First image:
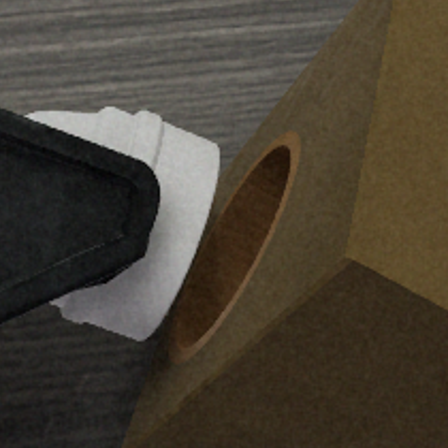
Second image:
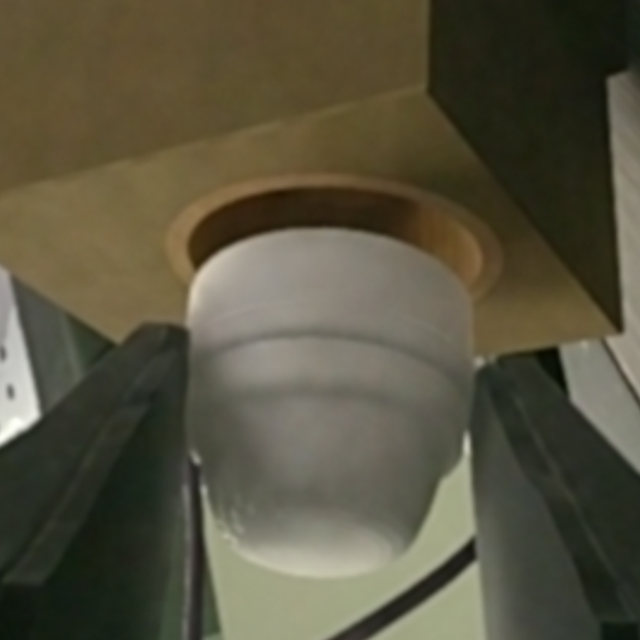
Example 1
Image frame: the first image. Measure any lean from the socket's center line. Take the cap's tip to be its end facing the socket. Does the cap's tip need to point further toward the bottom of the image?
Yes
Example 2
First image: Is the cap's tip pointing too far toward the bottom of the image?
No
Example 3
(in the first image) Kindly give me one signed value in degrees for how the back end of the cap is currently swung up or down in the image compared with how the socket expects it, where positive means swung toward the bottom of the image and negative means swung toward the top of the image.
+6°
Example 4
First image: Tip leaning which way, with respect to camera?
Away from the camera.
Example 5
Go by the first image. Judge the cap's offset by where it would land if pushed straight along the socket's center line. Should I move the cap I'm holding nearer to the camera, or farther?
I should move it farther.
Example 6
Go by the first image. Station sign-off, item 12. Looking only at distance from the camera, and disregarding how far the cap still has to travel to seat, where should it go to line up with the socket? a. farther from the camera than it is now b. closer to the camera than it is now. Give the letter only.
a
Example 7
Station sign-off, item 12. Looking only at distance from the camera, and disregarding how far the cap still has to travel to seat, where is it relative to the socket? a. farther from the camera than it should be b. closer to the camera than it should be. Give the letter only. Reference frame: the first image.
b
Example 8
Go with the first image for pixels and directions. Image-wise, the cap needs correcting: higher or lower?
Higher
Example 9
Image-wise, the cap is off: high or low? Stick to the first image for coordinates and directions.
Low
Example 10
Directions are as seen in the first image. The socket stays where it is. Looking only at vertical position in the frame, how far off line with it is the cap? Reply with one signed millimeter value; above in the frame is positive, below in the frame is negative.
-3.4 mm
